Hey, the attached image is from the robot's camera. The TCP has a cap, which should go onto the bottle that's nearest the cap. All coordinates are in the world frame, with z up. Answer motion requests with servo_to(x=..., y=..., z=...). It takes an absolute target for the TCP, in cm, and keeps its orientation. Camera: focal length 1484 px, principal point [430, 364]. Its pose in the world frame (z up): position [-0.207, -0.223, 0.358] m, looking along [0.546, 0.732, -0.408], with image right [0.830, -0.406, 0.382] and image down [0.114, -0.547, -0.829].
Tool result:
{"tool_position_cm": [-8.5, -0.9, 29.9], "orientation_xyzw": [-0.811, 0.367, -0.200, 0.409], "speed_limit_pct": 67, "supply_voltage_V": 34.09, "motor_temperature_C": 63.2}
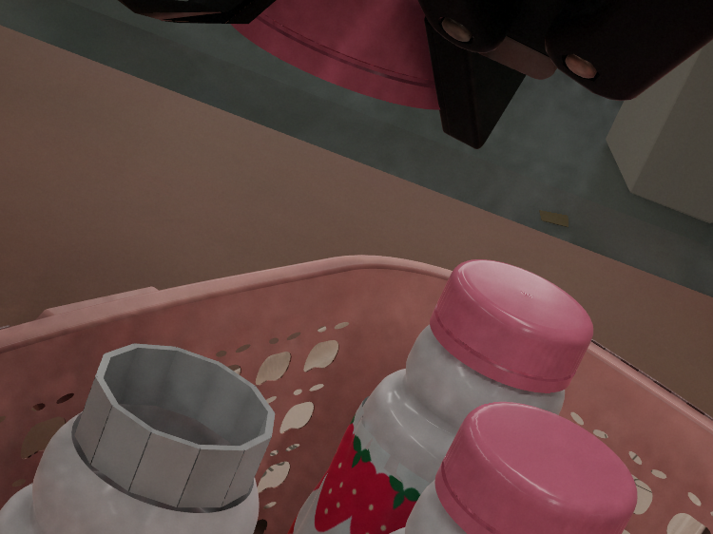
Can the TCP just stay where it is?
servo_to(x=-8.5, y=-0.9, z=29.9)
